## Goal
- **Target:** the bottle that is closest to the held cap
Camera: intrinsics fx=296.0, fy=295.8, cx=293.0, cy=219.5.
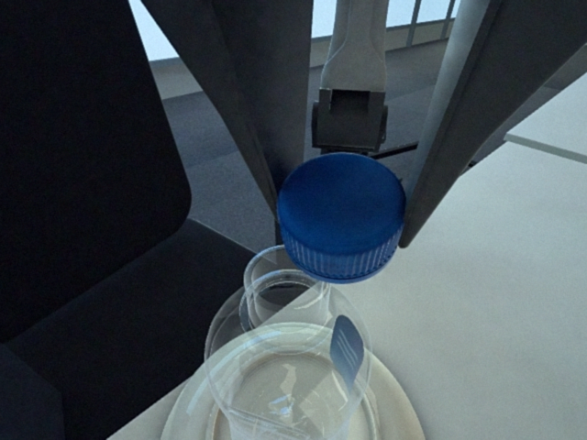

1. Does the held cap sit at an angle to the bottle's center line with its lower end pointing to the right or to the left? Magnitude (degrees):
5° right

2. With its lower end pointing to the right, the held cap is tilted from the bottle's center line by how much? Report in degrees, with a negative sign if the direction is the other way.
5

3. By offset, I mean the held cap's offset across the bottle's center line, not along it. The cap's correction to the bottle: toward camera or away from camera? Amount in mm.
Toward camera, 4.8 mm.

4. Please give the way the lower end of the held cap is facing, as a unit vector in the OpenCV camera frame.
[0.10, 0.58, 0.81]

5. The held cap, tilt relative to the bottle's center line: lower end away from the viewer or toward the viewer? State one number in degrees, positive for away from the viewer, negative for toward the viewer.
16

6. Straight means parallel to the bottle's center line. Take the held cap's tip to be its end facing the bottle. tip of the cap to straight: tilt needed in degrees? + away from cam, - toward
-16°

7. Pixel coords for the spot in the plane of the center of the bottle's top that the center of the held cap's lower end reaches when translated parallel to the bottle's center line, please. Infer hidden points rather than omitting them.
(334, 266)

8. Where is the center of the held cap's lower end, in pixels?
(338, 231)

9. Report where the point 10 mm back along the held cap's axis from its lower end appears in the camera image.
(339, 210)

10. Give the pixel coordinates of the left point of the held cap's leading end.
(283, 230)

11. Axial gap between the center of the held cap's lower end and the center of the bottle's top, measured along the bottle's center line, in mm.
14.4 mm

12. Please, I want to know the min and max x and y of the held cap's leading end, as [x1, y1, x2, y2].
[282, 188, 397, 284]

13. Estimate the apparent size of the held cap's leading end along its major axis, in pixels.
115

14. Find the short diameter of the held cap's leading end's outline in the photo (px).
95

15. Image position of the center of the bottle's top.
(287, 274)
